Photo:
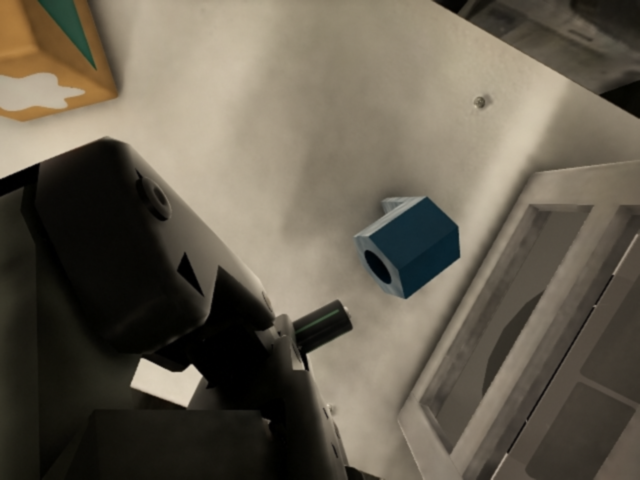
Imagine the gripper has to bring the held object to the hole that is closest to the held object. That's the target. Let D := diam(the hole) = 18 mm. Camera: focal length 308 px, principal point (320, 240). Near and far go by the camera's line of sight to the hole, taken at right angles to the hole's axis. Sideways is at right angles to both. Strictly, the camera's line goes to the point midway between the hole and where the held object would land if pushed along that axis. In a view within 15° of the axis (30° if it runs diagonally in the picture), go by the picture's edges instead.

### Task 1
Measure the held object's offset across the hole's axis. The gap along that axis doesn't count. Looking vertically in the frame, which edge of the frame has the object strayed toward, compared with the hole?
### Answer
The bottom edge
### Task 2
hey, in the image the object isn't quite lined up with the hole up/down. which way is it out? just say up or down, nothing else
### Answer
down
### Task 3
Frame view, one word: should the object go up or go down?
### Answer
up
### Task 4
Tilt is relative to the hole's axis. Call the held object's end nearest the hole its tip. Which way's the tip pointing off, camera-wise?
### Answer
Toward the camera.
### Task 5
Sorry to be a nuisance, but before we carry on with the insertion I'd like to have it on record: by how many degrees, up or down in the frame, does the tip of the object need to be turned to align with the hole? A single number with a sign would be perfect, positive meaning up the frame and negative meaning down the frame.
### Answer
+9°
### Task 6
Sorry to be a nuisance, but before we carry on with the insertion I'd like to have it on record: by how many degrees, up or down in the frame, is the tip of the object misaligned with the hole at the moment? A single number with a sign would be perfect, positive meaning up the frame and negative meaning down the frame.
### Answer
-9°
